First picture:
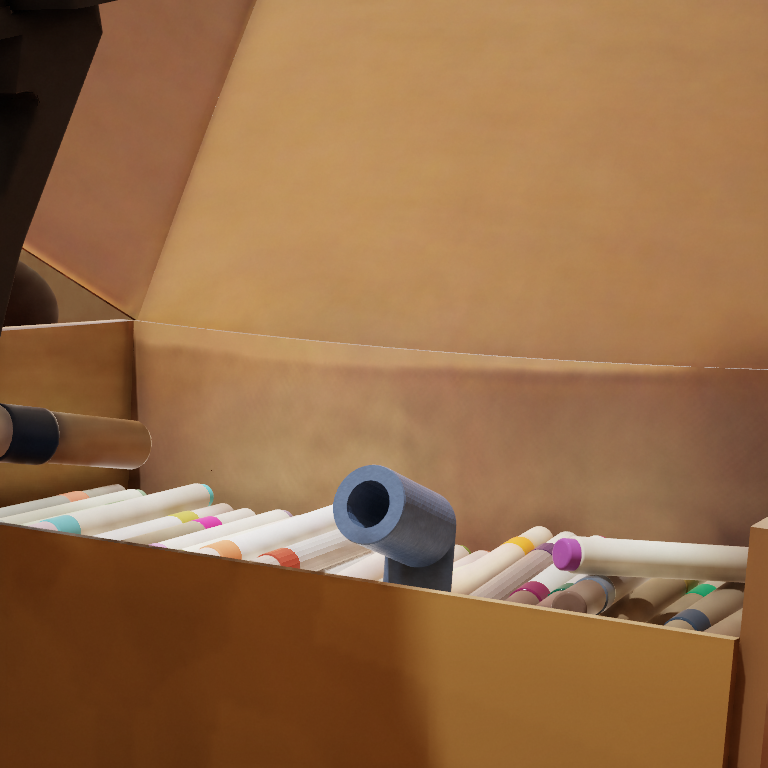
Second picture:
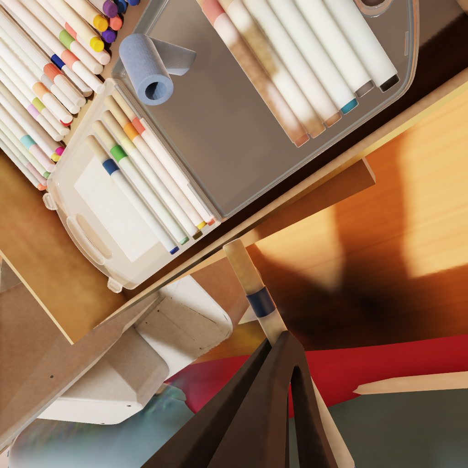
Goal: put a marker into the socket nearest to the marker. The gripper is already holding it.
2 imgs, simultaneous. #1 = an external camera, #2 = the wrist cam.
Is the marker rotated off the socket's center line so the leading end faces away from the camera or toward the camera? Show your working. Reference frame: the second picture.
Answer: If it were straight, the marker would be seen about 79° from end-on
It's seen about 92° from end-on
Its tail end leans 92 - 79 = 13° away from the camera, so its leading end points toward the camera
Answer: Toward
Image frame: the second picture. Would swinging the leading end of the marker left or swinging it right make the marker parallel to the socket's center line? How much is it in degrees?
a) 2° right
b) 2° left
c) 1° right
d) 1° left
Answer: a
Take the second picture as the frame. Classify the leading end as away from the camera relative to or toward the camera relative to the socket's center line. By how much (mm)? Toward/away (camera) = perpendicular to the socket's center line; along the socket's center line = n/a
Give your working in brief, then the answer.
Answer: The second picture: leading end at (230, 241), socket at (156, 91)
The first picture: leading end at (135, 445), socket at (368, 504)
Let g be the gap along the axis, d the offset away from the second picture's camera, and s the offset to the right in the second picture
s ≈ 1.8 mm
In the second picture it looks 70.1 mm out along the axis: 0.74 g + 0.68 d = 70.1
In the first picture it looks 9.0 mm across the axis (down is positive): 0.92 d + 0.39 s = 9.0
Solving: g = 86.4 mm, d = 9.0 mm
Answer: Away, 9.0 mm
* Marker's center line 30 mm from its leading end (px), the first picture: (25, 435)
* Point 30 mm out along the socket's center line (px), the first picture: (304, 474)
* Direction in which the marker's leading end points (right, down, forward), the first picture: [0.59, 0.09, 0.80]
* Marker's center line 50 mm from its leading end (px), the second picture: (277, 333)
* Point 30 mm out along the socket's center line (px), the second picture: (177, 137)
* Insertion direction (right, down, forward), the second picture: [-0.42, -0.88, 0.21]
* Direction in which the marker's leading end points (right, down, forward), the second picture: [-0.45, -0.89, -0.01]
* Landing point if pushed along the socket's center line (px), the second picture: (164, 101)
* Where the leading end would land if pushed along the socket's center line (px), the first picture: (345, 535)
